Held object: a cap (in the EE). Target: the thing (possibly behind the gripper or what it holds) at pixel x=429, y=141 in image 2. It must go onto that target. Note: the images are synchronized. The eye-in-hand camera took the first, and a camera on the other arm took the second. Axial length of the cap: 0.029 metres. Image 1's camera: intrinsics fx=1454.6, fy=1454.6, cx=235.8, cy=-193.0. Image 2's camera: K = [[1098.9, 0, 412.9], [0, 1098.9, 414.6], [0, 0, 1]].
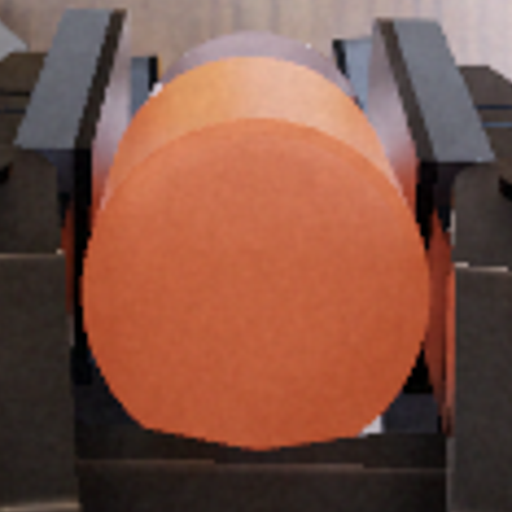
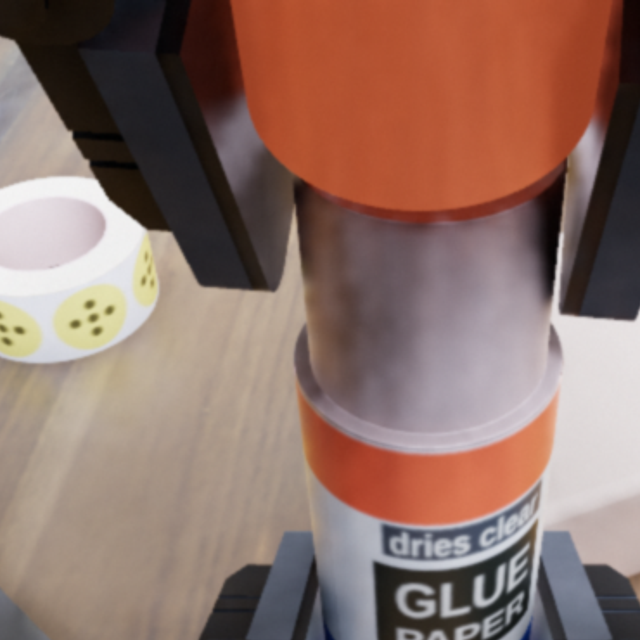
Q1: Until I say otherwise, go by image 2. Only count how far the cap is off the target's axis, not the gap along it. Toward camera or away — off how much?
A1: 4.4 mm toward the camera.
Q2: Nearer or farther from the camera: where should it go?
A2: farther
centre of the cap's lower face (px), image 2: [421, 82]
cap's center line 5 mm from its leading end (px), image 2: [421, 28]
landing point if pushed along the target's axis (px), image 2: [421, 169]
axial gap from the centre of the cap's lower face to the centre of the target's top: 7.9 mm
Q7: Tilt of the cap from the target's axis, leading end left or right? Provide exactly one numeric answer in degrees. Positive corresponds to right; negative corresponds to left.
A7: 0
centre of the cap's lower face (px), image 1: [249, 198]
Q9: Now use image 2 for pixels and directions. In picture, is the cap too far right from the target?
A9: No
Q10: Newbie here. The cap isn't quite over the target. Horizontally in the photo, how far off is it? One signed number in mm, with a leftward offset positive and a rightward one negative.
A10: +0.7 mm
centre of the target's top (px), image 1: [253, 149]
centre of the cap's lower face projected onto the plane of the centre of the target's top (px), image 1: [250, 195]
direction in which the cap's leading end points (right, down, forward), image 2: [0.00, 0.53, 0.85]
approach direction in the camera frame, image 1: [0.01, 0.22, 0.98]
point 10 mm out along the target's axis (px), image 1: [253, 150]
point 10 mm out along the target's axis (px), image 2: [429, 29]
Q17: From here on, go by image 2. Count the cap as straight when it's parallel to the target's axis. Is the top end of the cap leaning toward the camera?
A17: Yes
